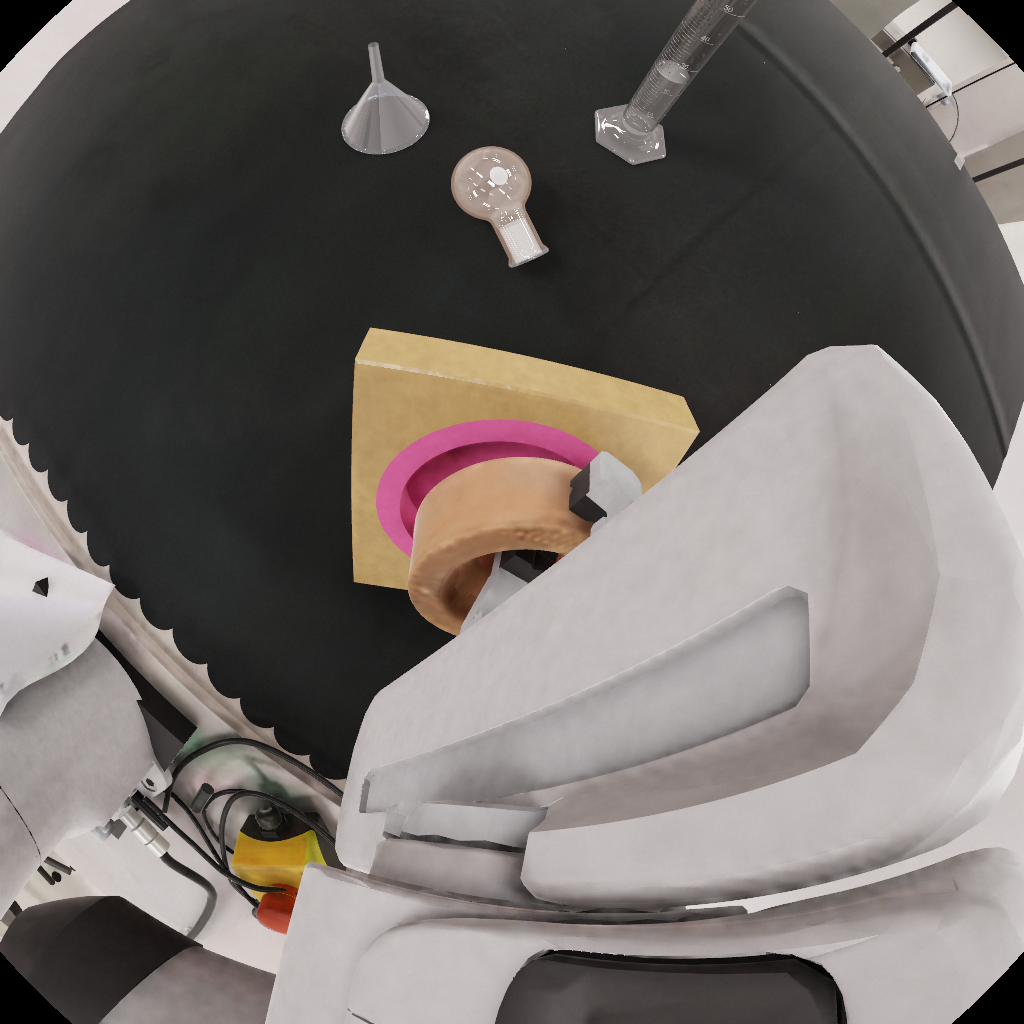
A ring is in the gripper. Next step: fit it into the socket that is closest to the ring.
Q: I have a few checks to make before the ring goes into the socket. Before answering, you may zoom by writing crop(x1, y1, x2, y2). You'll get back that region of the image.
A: crop(300, 300, 680, 680)
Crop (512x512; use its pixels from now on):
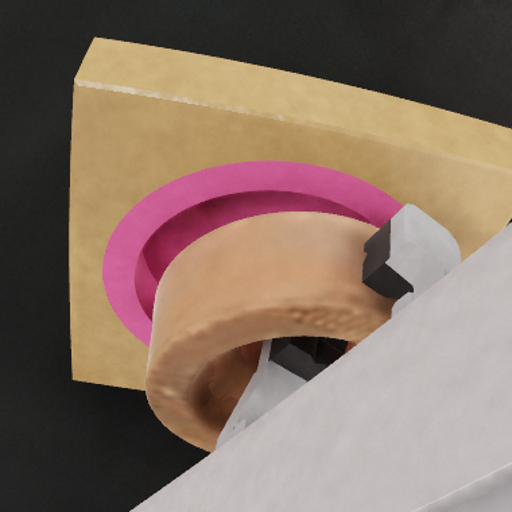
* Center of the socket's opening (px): (268, 292)
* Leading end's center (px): (294, 312)
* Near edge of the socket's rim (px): (264, 190)
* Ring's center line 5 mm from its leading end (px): (295, 326)
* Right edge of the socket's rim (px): (401, 290)
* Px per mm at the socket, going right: 3.1
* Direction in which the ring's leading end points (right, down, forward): [-0.02, -0.75, 0.66]
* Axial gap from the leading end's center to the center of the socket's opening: 16.7 mm
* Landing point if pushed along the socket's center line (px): (293, 269)
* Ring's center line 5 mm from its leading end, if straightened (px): (295, 326)
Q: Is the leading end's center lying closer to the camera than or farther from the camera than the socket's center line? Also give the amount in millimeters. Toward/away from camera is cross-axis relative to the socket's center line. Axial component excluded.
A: Closer, 10.8 mm
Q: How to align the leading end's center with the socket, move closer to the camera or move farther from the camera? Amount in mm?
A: Farther, 10.8 mm
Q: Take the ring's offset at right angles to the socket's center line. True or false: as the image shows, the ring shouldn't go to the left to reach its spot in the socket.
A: False
